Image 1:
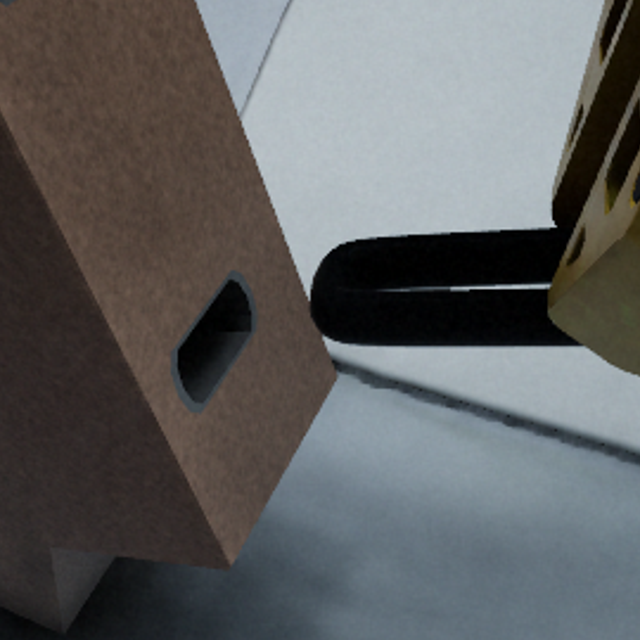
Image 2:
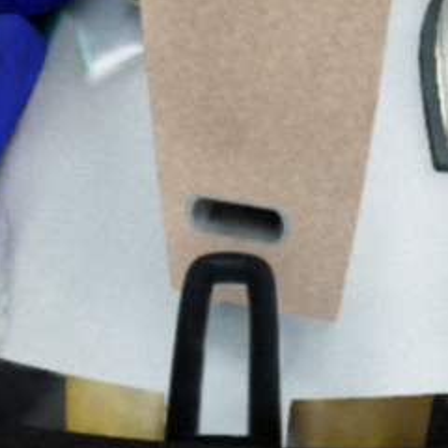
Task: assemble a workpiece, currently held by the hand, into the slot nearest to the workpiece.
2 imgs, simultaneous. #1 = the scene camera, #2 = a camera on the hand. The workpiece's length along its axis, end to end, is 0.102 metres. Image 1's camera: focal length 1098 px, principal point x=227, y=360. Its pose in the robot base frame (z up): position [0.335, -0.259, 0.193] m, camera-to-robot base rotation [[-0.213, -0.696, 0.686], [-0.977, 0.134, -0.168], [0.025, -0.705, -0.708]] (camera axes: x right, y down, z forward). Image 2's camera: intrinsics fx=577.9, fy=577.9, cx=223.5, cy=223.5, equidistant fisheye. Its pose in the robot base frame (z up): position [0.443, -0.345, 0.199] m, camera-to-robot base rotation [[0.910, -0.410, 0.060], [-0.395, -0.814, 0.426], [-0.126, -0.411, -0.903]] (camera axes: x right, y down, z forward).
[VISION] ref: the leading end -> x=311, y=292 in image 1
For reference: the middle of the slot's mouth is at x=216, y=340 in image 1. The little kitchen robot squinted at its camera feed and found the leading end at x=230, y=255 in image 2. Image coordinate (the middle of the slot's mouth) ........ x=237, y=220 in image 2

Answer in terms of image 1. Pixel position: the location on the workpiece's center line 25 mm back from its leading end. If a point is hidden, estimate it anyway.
x=487, y=288
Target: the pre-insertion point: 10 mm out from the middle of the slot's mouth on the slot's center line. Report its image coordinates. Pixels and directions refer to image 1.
x=271, y=340
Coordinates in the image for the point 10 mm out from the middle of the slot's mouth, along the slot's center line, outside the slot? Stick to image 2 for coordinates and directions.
x=225, y=249
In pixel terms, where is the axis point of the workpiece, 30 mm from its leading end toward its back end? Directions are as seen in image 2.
x=224, y=390
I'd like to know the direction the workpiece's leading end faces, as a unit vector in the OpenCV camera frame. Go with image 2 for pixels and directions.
[0.04, -0.79, 0.61]
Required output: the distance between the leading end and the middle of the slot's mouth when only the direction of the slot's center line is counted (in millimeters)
17.5 mm
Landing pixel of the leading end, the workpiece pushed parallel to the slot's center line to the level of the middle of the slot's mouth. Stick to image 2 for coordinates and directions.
x=251, y=203
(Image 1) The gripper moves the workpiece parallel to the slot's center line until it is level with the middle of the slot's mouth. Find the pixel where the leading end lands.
x=212, y=295
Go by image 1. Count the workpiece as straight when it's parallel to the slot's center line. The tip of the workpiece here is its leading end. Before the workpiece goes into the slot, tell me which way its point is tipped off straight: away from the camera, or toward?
Toward
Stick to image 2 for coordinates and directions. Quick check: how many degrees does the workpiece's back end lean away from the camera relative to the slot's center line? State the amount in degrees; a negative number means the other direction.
6
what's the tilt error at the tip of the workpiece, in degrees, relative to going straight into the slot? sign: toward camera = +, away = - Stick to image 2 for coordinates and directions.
+6°
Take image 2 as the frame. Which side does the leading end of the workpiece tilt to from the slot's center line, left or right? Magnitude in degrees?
Left, 15 degrees
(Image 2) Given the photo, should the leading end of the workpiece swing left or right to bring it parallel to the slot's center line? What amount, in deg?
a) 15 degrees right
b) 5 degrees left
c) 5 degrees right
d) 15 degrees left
a
